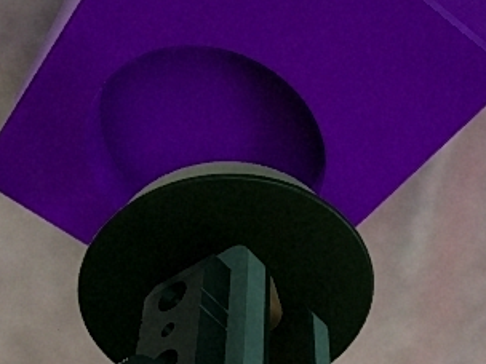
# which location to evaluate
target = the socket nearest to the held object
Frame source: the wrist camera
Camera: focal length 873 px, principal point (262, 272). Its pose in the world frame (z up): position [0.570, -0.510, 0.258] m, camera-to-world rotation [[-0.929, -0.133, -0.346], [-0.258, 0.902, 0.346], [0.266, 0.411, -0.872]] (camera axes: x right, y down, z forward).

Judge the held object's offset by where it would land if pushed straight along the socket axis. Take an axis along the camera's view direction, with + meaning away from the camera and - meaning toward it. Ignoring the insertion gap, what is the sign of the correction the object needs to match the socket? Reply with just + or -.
+

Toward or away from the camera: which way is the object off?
Toward the camera

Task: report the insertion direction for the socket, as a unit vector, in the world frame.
[-0.30, -0.34, -0.89]

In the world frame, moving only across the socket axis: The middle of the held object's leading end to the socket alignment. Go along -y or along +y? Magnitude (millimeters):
3 mm +y

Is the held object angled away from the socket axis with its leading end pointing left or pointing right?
left

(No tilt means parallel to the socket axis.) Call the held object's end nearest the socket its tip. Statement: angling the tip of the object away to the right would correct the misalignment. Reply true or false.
true

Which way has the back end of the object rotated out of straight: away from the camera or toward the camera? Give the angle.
Toward the camera, 3.1°

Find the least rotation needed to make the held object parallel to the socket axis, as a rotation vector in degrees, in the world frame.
[-4, 10, -3]

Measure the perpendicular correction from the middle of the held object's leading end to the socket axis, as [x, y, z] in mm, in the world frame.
[10.6, 2.7, -4.6]
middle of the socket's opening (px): (204, 158)
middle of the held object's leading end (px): (225, 258)
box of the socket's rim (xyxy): [85, 45, 325, 254]
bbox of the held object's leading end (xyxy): [107, 159, 340, 341]
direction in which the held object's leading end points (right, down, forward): [-0.07, -0.64, 0.77]
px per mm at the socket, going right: 4.0
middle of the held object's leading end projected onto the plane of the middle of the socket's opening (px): (250, 161)
